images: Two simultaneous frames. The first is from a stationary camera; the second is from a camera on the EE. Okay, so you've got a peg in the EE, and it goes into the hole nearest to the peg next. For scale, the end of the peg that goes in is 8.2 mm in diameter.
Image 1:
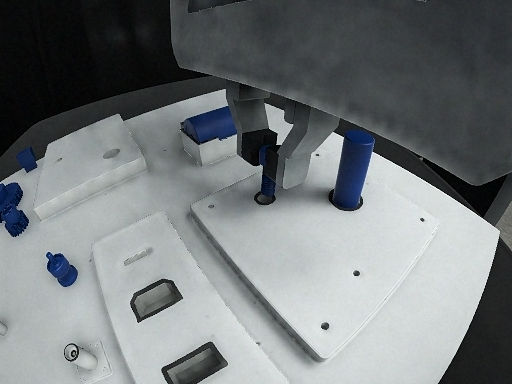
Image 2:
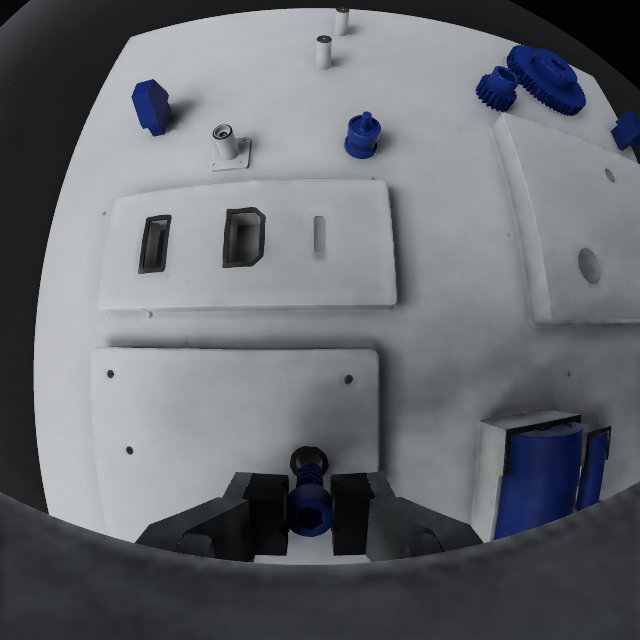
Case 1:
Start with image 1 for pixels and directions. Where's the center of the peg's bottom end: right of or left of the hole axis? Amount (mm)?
Right, 1.7 mm
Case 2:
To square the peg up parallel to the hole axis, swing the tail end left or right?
Left
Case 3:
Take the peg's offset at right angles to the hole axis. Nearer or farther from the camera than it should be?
farther
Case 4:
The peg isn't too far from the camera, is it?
Yes, it is.
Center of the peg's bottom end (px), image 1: [267, 192]
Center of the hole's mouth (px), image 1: [264, 197]
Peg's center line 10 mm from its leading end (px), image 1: [269, 178]
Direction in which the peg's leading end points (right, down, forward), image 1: [-0.05, 0.81, 0.58]
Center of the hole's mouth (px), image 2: [309, 463]
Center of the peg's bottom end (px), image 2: [309, 472]
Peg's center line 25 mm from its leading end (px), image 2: [309, 511]
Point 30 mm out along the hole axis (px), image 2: [307, 498]
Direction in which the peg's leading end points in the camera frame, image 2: [-0.02, 0.02, 1.00]
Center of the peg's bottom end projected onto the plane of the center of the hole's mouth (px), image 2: [310, 470]
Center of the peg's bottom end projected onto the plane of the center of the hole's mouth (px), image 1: [267, 195]
